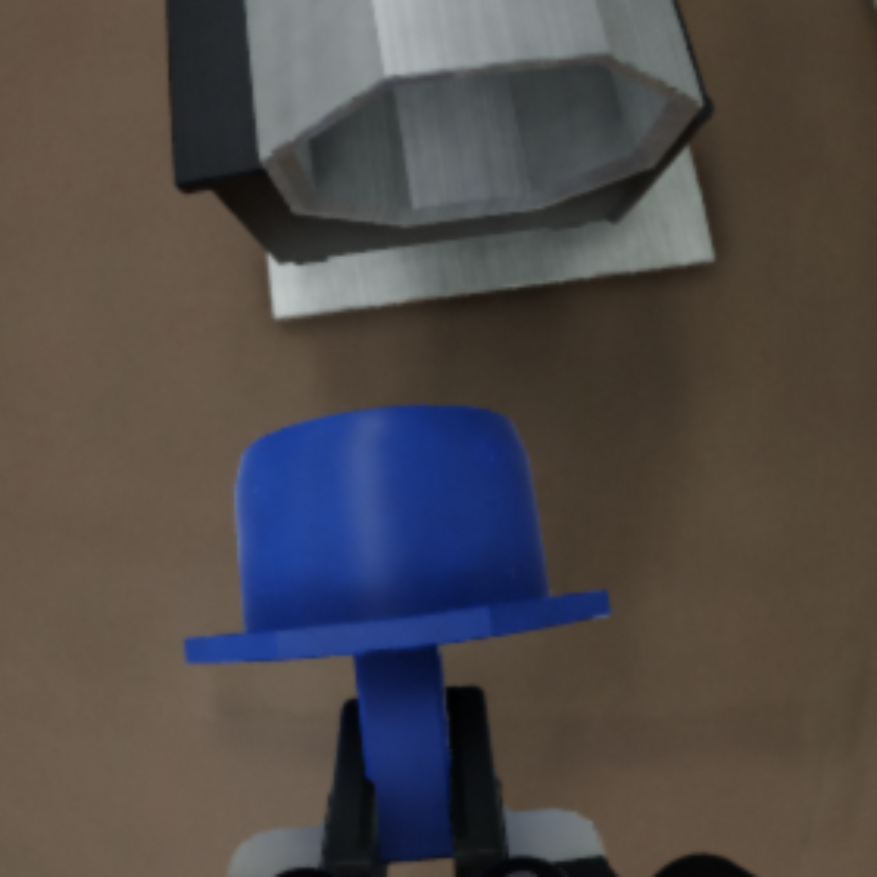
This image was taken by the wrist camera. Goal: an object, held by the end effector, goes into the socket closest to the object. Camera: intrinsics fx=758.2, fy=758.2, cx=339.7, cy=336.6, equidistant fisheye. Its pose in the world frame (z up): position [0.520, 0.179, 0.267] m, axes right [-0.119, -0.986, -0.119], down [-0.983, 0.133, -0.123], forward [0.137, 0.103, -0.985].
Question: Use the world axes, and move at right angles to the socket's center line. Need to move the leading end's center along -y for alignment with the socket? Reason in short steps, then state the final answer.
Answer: Move right ≈ 21.8 mm, along [0.00, -1.00, 0.01]
Move farther from the camera ≈ -26.2 mm, along [0.00, -0.01, -1.00]
y: 21.8 × -1.0 + -26.2 × -0.01 = -21.5 mm
Answer: Yes

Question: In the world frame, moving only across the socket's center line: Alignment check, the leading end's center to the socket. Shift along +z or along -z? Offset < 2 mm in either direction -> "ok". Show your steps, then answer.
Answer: Move right ≈ 21.8 mm, along [0.00, -1.00, 0.01]
Move farther from the camera ≈ -26.2 mm, along [0.00, -0.01, -1.00]
z: 21.8 × 0.01 + -26.2 × -1.0 = 26.4 mm
Answer: +z

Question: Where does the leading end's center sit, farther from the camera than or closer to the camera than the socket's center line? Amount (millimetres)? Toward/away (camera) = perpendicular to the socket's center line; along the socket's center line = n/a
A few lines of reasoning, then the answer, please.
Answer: Leading end at (378, 448), socket at (483, 160)
Gap along the axis ≈ 37.4 mm
Pushed straight in, it lands at (351, 231)
Its miss has a component of 50.6 px farther from the camera
Scale that way ≈ 1.93 px/mm
Offset = 50.6 / 1.93 = 26.2 mm
Answer: 26.2 mm farther

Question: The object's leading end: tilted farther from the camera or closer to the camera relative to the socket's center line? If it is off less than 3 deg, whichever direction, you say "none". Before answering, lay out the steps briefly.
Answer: If it were straight, the object would be seen about 91° from end-on
It's seen about 76° from end-on
Its rear end leans 91 - 76 = 15° closer to the camera, so its leading end points farther from the camera
Answer: Farther

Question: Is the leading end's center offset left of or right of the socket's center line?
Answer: Left

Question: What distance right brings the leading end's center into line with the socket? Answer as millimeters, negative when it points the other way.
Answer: 21.8

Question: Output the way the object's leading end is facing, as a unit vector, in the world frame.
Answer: [0.96, 0.01, -0.26]

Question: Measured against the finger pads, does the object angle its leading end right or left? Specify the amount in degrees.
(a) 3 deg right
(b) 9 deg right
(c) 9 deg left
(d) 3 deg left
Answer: d

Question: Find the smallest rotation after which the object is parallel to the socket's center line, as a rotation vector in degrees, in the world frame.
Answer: [0, -15, -1]
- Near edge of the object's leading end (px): (358, 408)
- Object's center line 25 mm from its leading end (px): (395, 597)
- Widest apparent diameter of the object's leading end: 278 px
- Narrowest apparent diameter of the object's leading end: 71 px
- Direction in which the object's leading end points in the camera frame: [-0.10, -0.91, 0.39]
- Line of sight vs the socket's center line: 70 deg
